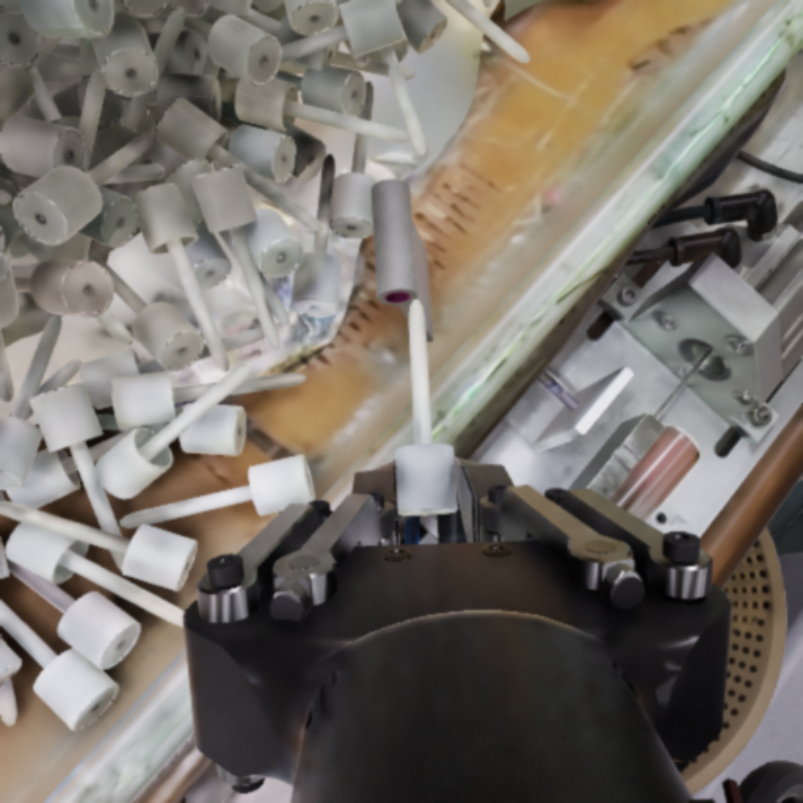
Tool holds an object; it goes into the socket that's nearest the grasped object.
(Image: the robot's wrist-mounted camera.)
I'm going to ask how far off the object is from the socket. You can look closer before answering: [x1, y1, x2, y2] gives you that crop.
[310, 260, 470, 420]
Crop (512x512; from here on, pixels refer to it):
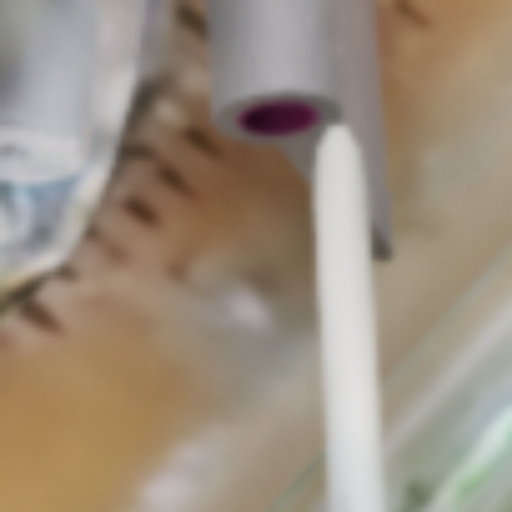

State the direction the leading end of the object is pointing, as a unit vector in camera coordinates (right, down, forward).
[-0.05, -0.97, 0.24]

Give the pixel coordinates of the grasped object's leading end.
[337, 126]

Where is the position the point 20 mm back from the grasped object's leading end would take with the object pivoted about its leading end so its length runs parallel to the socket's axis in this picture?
[349, 298]

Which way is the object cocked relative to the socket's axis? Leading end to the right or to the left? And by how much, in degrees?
1° right

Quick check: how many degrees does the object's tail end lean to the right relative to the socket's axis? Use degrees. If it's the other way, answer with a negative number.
-1

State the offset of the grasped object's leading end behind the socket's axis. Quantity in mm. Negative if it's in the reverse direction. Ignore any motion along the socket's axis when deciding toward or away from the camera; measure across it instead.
-3.1

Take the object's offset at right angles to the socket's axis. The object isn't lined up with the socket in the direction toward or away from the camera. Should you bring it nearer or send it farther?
Farther

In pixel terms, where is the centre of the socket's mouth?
[278, 119]

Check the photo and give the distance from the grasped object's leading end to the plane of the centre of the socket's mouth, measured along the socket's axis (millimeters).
2.7

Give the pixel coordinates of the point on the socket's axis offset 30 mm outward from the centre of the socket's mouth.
[295, 376]

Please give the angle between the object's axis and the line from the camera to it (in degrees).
68

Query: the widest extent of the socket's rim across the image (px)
72

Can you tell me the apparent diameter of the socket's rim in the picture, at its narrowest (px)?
29

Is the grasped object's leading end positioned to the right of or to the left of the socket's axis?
Right

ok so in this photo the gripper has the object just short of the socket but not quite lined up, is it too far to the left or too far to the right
too far to the right

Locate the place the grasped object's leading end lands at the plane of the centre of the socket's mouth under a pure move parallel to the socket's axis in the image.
[335, 103]
